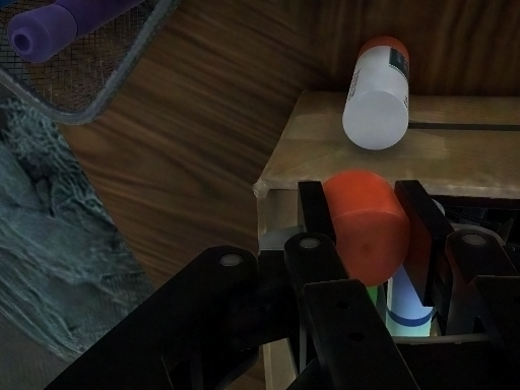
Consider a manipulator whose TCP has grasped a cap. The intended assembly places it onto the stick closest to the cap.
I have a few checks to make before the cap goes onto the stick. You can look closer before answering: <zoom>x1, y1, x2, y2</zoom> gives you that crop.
<zoom>230, 0, 490, 260</zoom>
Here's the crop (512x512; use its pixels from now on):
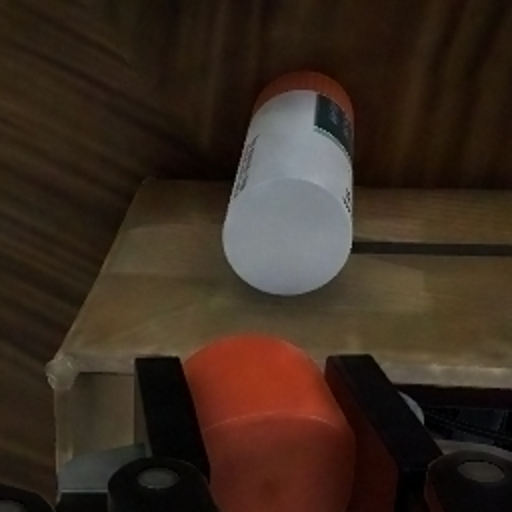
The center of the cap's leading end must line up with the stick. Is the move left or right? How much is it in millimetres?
2.8 mm right
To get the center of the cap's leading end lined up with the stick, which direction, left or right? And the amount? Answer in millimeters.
2.8 mm right
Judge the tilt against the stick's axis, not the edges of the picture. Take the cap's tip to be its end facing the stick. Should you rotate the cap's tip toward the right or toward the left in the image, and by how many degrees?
Toward the right, 12°
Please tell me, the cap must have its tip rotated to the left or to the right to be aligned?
To the right.
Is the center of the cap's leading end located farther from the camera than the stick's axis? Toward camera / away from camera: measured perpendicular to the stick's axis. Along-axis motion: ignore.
Yes
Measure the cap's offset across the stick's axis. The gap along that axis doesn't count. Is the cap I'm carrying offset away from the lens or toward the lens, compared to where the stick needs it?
It's offset away from the lens.
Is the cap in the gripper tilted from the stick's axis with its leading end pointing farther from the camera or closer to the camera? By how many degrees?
7° farther
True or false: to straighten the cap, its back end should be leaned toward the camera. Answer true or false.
false
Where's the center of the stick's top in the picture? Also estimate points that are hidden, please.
(286, 238)
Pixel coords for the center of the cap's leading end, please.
(245, 412)
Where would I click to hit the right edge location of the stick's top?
(352, 246)
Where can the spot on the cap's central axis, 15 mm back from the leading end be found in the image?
(259, 456)
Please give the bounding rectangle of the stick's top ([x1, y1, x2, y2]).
[222, 177, 352, 295]
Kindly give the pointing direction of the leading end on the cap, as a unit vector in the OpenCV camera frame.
[0.01, -0.43, 0.90]
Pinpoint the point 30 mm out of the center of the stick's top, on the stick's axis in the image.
(277, 304)
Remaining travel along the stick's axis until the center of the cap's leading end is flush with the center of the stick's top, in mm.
57.7 mm
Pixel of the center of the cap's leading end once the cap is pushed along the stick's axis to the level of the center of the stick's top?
(268, 265)
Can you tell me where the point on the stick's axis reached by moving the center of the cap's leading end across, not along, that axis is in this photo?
(267, 381)
